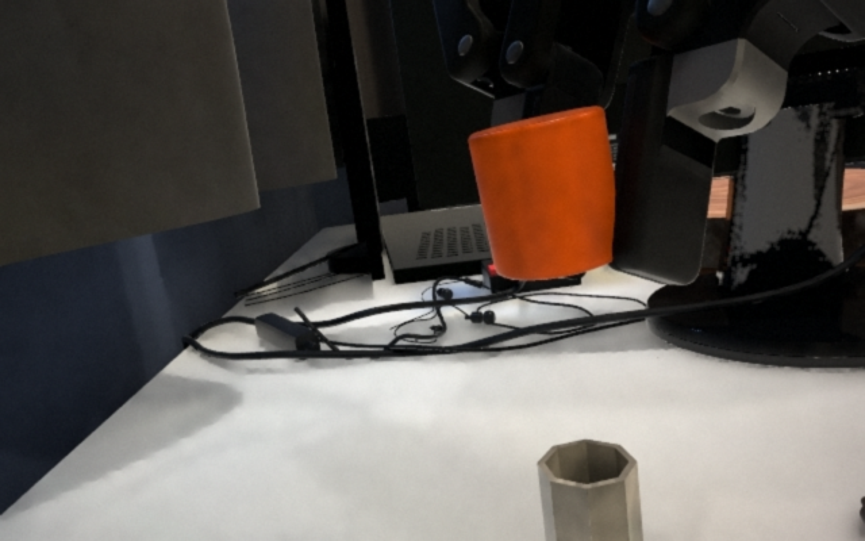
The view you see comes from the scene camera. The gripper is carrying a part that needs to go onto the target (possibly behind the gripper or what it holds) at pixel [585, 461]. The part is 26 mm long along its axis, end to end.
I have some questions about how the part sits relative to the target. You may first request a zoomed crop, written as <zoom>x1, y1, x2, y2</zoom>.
<zoom>250, 41, 750, 541</zoom>
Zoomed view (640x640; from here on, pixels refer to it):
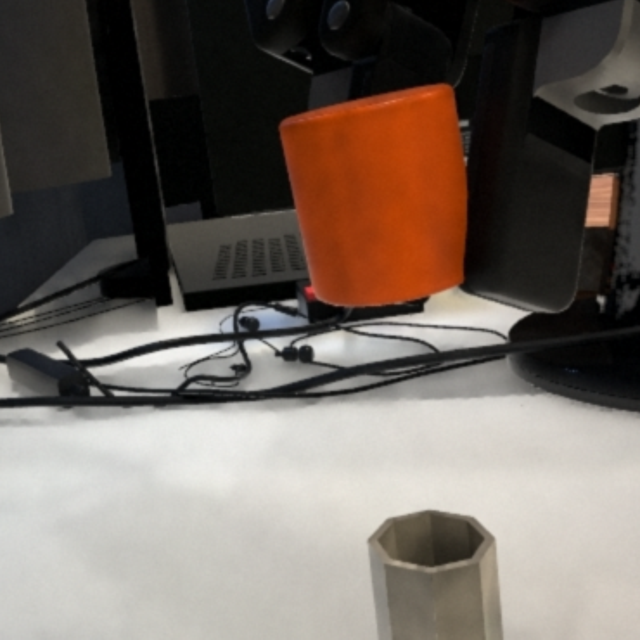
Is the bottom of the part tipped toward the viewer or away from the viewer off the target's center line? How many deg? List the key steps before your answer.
If it were straight, the part would be seen about 77° from end-on
It's seen about 75° from end-on
Its top leans 77 - 75 = 2° toward the viewer, so its bottom points away from the viewer
=> Away, 2°
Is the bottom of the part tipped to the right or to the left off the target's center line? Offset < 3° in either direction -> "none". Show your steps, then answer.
Bottom at (396, 281)
20 mm back along its center line: (371, 147)
If it were straight, that would be at (383, 145)
The difference has a component of 11.6 px to the left
At about 7.18 px/mm, that's 11.6 / 7.18 = 1.6 mm
Its top leans asin(1.6 / 20) = 5° that way, so its bottom points to the right
=> Right
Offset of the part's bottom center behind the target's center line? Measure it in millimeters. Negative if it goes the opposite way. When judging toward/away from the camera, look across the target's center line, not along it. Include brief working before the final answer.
Bottom at (396, 281), target at (429, 538)
Gap along the axis ≈ 40.7 mm
Pushed straight on, it lands at (420, 532)
Its miss has a component of 6.2 px away from the viewer
Scale that way ≈ 3.27 px/mm
Offset = 6.2 / 3.27 = 1.9 mm
=> 1.9
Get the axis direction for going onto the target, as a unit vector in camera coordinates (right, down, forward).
[0.13, 0.97, 0.21]
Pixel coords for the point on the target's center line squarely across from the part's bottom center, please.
(405, 283)
